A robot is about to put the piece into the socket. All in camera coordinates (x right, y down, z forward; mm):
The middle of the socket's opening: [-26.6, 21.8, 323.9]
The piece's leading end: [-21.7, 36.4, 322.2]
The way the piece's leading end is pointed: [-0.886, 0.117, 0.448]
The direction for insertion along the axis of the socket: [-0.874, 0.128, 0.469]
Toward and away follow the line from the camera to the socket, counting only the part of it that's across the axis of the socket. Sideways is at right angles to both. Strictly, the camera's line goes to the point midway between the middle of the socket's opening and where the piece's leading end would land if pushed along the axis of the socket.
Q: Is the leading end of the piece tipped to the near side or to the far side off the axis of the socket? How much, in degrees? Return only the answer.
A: 1 deg to the near side

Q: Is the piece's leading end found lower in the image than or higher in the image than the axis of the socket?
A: Lower

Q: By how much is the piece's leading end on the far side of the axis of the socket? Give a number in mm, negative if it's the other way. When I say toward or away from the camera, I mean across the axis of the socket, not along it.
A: 1.2

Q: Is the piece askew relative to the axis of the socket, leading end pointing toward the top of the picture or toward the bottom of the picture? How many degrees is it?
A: 1 deg up
